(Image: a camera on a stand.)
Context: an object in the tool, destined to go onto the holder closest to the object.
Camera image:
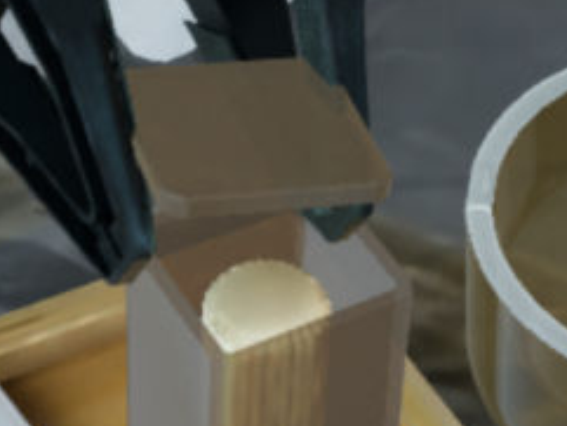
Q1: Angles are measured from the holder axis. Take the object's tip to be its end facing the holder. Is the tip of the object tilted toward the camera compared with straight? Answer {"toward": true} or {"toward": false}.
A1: {"toward": true}
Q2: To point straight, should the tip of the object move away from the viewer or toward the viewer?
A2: away
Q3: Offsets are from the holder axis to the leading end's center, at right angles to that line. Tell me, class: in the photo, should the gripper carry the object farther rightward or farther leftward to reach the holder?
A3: It should carry it farther rightward.
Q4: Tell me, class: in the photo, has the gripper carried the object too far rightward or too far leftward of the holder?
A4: It has carried it too far leftward.
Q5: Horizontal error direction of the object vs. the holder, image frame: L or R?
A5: L
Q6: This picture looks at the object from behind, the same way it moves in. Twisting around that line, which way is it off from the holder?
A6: Clockwise.
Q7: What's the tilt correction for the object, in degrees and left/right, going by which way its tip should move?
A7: 5.1° right
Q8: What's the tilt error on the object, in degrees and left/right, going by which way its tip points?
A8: 5.1° left
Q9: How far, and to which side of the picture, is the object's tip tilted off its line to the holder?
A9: 5.1° to the left
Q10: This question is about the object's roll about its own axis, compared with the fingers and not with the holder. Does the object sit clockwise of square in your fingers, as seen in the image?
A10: Yes
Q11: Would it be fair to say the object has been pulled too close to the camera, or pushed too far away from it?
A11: pulled
